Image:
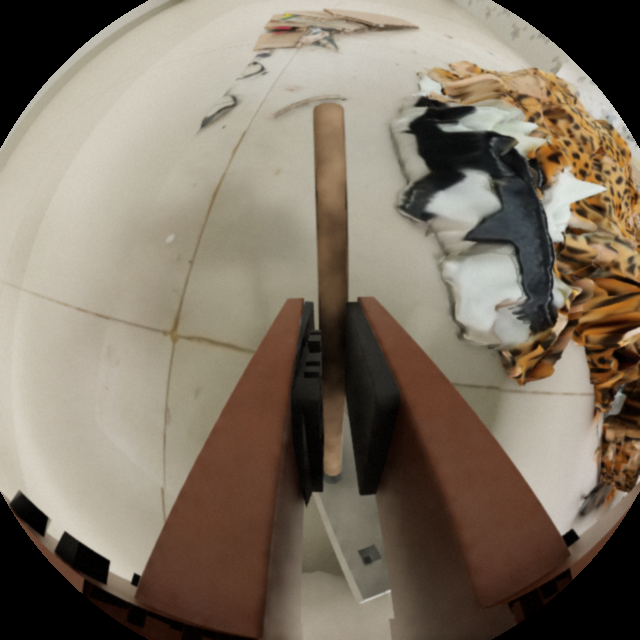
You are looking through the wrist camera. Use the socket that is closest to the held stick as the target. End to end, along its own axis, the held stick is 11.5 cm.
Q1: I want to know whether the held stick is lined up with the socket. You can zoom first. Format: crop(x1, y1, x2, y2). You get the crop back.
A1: crop(280, 400, 390, 510)
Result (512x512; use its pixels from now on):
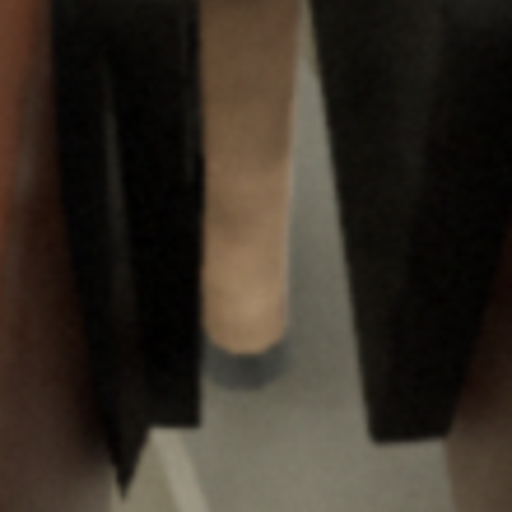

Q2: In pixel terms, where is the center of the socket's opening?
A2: (245, 349)

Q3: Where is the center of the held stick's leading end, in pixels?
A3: (245, 319)

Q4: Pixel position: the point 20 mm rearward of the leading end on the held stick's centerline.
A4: (245, 165)

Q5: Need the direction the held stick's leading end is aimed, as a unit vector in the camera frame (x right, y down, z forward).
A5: [0.03, 0.93, 0.36]

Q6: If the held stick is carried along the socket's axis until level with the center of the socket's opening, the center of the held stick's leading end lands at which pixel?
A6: (246, 372)

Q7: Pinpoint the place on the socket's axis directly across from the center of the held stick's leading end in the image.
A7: (244, 295)

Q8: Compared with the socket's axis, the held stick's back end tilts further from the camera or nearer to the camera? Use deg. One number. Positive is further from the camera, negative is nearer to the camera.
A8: 1.3

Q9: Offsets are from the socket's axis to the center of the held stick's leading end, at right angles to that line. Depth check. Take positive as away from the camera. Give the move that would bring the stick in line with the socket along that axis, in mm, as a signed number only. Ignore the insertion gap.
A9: +2.6
